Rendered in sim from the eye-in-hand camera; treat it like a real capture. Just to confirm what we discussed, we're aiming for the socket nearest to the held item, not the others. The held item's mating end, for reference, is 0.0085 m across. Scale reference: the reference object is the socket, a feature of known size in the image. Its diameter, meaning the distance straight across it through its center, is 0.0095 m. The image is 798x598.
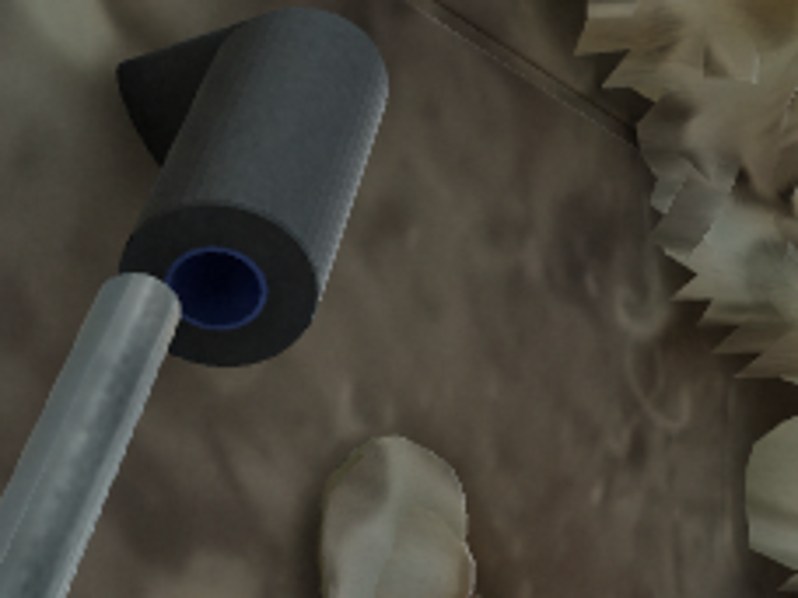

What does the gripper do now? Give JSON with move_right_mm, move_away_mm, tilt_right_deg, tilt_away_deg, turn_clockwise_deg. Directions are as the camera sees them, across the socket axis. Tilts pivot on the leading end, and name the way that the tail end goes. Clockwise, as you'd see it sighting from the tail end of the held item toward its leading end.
{"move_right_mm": 6.5, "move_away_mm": 5.1, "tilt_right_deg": 0, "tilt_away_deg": -1, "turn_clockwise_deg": 0}
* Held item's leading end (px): x=140, y=302
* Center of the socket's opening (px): x=215, y=289
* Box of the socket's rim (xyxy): [170, 252, 260, 325]
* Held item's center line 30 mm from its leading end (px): x=50, y=506
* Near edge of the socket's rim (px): x=230, y=254
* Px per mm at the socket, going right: 9.6
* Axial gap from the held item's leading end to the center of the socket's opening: 12.5 mm
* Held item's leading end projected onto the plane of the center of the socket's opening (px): x=171, y=231
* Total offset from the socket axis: 8.2 mm
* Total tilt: 1 deg
